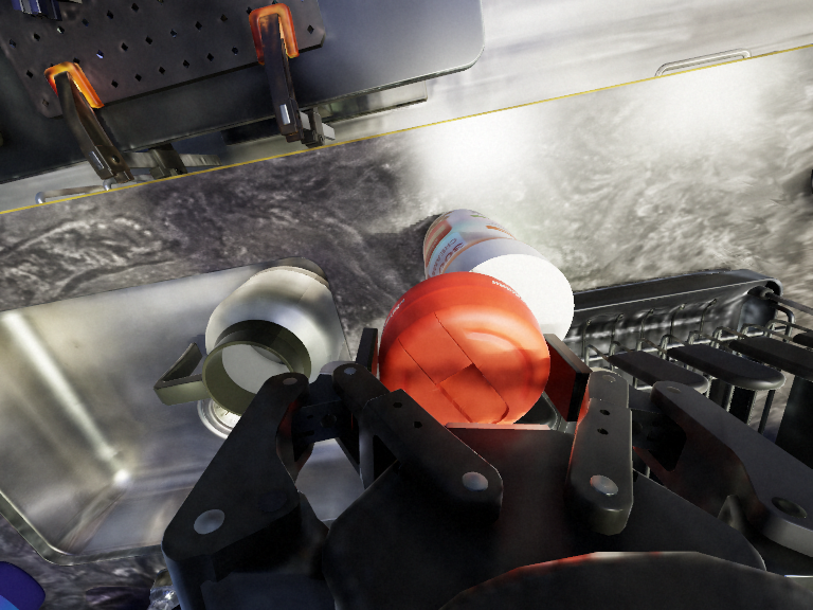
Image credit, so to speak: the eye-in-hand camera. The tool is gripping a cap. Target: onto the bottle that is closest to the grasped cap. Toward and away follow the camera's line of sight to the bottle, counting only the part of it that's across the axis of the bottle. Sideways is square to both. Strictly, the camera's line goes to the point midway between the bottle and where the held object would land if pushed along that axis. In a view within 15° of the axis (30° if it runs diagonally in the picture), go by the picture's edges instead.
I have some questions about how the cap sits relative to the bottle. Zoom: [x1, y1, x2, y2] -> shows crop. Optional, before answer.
[190, 180, 610, 600]
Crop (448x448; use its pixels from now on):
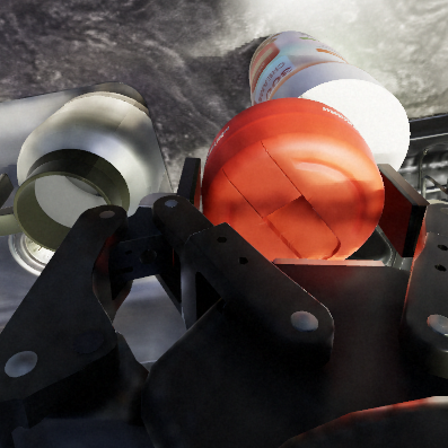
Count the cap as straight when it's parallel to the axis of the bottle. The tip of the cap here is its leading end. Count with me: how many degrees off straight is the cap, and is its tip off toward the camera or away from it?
6 degrees, toward the camera.
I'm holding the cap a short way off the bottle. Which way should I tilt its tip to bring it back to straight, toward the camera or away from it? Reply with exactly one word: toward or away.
away
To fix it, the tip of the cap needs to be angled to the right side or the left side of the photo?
It needs to be angled to the left side.
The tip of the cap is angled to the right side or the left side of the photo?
It is angled to the right side.
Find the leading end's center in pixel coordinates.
[283, 171]
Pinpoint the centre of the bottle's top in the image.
[338, 148]
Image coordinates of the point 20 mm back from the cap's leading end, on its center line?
[289, 199]
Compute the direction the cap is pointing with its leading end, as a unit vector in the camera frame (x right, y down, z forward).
[-0.01, -0.49, 0.87]
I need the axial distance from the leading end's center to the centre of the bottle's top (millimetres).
7.0
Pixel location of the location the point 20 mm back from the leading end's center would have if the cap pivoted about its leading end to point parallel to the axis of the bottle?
[290, 194]
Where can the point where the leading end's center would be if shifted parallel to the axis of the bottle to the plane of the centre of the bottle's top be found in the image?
[281, 164]
